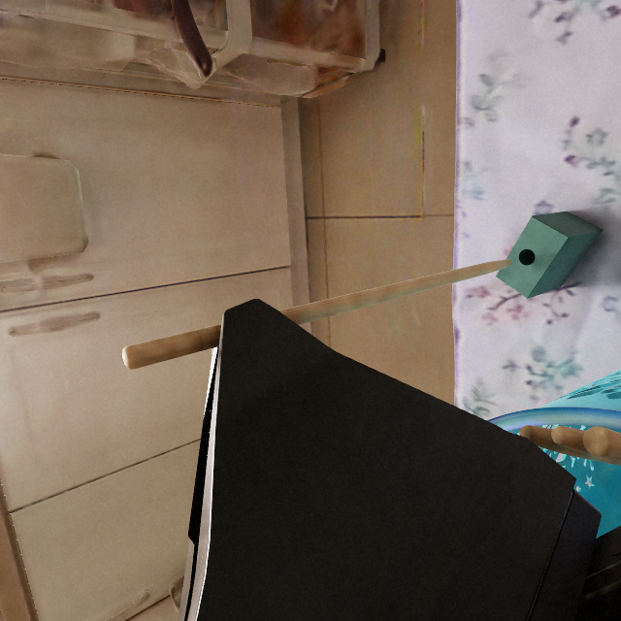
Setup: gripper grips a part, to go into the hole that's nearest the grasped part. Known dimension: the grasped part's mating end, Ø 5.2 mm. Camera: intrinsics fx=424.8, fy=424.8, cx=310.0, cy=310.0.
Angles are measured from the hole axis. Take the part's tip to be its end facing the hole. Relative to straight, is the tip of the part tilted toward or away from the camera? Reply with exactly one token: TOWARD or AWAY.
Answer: AWAY

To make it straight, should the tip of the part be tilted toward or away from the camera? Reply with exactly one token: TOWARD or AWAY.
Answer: TOWARD

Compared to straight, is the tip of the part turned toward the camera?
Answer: No

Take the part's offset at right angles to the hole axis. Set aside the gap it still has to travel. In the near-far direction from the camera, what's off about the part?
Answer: It's too far from the camera.

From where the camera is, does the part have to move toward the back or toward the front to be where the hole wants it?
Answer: front

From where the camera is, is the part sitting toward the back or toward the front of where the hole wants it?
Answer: back
